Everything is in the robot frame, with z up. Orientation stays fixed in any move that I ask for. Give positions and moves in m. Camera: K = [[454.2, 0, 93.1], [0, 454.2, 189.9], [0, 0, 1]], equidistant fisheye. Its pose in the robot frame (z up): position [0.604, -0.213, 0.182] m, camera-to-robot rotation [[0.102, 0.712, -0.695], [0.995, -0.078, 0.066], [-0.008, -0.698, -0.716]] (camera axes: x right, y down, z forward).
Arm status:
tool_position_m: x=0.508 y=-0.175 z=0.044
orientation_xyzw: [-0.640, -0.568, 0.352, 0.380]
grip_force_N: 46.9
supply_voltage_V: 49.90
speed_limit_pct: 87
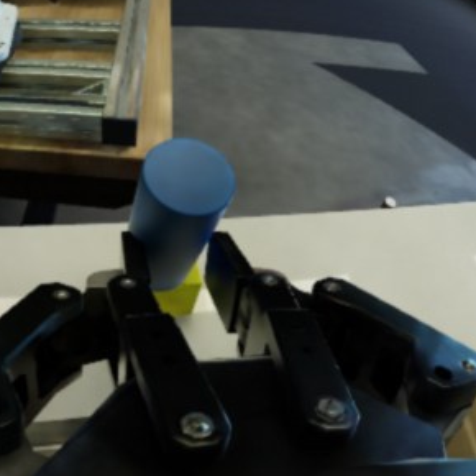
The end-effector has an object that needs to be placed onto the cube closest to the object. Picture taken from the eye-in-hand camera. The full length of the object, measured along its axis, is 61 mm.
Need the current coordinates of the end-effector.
x=0.508 y=-0.175 z=0.044
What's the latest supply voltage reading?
49.90 V
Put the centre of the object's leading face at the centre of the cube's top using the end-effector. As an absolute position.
x=0.505 y=-0.170 z=0.038
